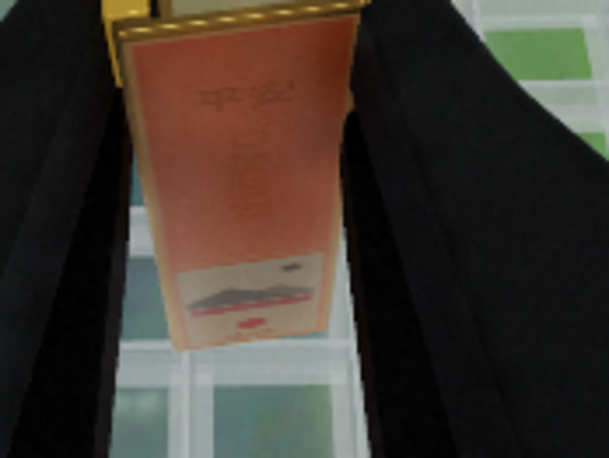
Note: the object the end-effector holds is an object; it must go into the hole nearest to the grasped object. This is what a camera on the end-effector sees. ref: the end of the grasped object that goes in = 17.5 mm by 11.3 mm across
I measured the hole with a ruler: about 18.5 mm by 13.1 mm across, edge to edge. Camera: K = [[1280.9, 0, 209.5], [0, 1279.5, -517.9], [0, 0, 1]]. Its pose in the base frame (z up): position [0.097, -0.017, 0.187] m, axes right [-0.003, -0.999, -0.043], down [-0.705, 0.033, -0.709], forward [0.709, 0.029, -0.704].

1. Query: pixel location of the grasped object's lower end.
(245, 284)
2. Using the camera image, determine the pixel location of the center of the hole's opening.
(267, 273)
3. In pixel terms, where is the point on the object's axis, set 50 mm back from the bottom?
(239, 115)
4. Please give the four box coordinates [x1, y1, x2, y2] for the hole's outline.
[188, 210, 351, 340]
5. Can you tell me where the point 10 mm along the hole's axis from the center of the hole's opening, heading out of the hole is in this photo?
(266, 249)
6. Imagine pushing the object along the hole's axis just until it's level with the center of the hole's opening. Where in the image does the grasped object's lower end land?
(246, 301)
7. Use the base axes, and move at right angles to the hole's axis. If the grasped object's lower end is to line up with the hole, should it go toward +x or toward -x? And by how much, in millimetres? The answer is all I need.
+x, 2.8 mm
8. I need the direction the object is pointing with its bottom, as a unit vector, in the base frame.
[-0.02, 0.01, -1.00]
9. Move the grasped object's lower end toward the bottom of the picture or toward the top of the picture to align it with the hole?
Up
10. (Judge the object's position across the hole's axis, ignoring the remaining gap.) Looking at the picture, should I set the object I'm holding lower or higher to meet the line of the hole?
higher
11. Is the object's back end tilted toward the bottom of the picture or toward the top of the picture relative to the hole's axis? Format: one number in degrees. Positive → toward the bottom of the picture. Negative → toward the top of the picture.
-1
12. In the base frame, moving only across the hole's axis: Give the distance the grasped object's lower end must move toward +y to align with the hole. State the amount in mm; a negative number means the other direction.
-2.5
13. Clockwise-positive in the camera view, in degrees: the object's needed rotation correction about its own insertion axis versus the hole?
7°
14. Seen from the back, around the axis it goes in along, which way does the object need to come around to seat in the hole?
Clockwise
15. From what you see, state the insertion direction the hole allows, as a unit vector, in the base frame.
[0.00, 0.00, -1.00]
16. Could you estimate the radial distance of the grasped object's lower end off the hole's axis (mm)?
3.8 mm
